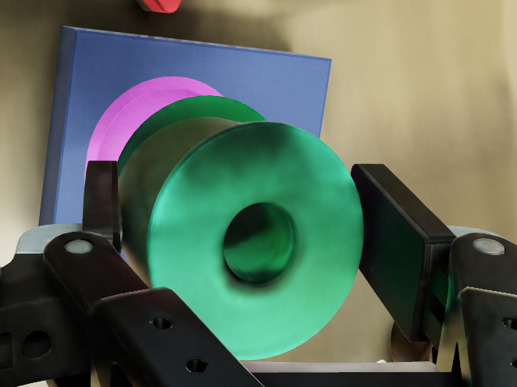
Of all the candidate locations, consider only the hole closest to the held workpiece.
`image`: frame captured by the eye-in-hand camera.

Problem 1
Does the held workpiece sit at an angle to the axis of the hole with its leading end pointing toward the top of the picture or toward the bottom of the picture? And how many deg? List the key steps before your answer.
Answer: Leading end at (202,193)
30 mm back along its center line: (250,230)
If it were straight, that would be at (250,230)
The difference has a component of 0.5 px toward the bottom of the picture
At about 4.53 px/mm, that's 0.5 / 4.53 = 0.1 mm
Its back end leans asin(0.1 / 30) = 0° that way
Final answer: 0°
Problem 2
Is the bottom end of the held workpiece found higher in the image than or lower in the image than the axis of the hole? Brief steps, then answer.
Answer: Leading end at (202,193), hole at (168,165)
Gap along the axis ≈ 56.9 mm
Pushed straight in, it lands at (142,147)
Its miss has a component of 19.0 px toward the top of the picture
Scale that way ≈ 2.98 px/mm
Offset = 19.0 / 2.98 = 6.4 mm
Final answer: Higher
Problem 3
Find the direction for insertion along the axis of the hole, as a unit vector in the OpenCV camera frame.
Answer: [-0.22, -0.14, 0.97]
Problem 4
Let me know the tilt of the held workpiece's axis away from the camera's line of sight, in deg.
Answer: 25°
